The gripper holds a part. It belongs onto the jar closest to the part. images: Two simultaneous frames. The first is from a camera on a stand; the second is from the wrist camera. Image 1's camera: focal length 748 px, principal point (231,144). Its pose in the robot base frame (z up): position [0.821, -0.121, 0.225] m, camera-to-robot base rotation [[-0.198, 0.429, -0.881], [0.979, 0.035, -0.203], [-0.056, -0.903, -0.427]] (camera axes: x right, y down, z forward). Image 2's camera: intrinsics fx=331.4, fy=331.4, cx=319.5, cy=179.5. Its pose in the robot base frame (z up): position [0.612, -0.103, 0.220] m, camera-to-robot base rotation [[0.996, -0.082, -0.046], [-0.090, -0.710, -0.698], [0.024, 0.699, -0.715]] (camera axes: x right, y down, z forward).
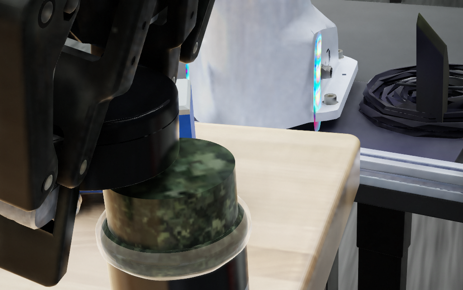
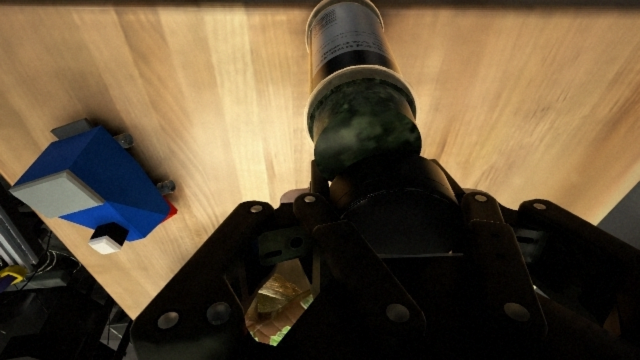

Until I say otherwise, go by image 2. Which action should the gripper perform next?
Tilt the part's back end 4° away from the viewer, pivoting on its leading end. Move the part 0.003 m to the left and 0.021 m toward the viewer. Then push it straight on.
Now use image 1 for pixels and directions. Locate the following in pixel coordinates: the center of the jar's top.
(168,166)
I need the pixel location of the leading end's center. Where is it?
(96,150)
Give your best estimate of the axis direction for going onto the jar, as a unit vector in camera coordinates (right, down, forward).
[0.06, 0.90, 0.43]
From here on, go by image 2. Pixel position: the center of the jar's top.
(367,153)
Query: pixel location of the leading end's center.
(386,201)
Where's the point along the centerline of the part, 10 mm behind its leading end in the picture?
(390,218)
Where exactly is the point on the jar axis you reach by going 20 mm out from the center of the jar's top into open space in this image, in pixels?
(374,190)
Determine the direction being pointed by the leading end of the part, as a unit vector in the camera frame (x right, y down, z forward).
[-0.01, -0.64, 0.77]
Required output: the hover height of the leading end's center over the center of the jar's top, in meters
0.008
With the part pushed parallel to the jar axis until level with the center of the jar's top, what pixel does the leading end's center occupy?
(383,187)
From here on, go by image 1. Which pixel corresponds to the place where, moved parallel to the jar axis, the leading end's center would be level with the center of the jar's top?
(99,173)
